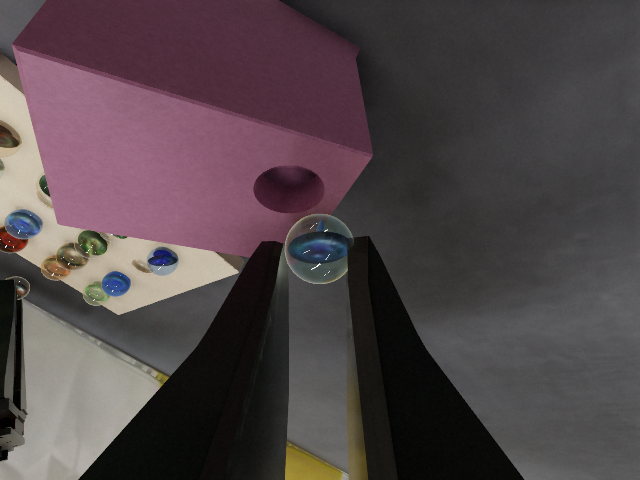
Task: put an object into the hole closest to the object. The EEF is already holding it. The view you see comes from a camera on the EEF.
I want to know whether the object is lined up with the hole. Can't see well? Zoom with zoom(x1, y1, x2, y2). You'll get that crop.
zoom(210, 120, 410, 320)
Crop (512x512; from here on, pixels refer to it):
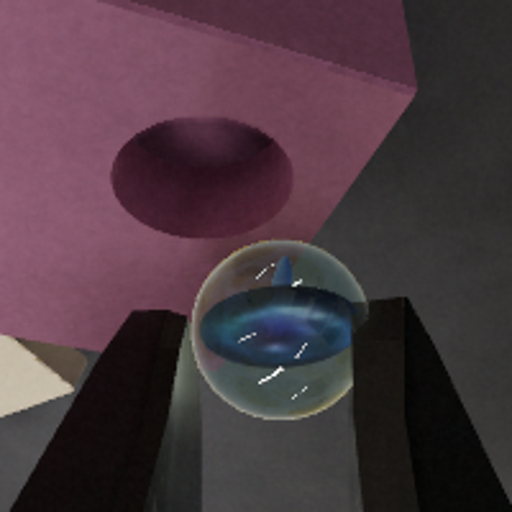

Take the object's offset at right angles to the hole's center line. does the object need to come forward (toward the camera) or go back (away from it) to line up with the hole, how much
forward, 4.2 mm

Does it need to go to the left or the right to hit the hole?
left

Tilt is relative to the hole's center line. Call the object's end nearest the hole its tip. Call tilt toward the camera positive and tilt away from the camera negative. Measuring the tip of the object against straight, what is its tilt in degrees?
+2°
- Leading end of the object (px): (276, 256)
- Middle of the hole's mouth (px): (203, 182)
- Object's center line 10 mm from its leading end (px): (283, 364)
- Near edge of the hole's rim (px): (198, 116)
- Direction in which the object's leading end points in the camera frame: [-0.06, -0.85, 0.53]
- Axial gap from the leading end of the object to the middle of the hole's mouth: 4.4 mm
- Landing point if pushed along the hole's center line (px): (274, 214)
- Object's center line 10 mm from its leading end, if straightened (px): (282, 362)
